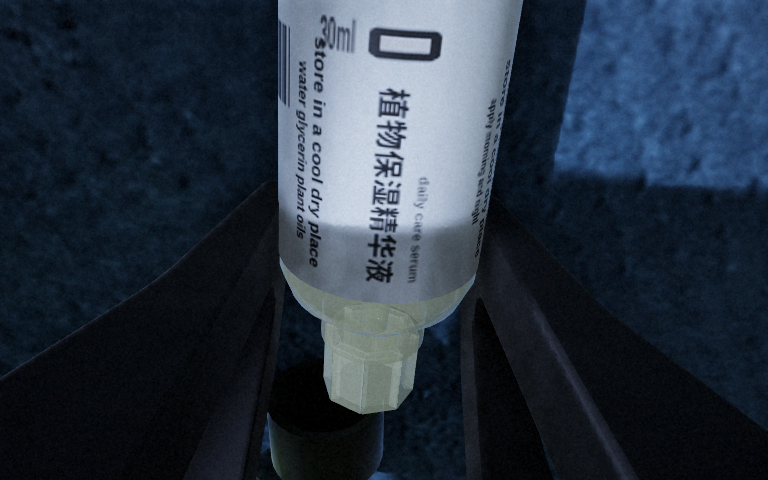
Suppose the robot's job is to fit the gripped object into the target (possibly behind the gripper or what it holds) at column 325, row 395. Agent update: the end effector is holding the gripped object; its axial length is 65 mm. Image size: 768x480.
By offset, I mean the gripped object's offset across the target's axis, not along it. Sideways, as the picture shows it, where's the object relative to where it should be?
Too far right
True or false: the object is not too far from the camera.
False
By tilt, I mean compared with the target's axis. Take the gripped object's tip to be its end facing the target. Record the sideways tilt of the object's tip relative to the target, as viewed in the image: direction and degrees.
Left, 4°
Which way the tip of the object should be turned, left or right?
It should be turned to the right.
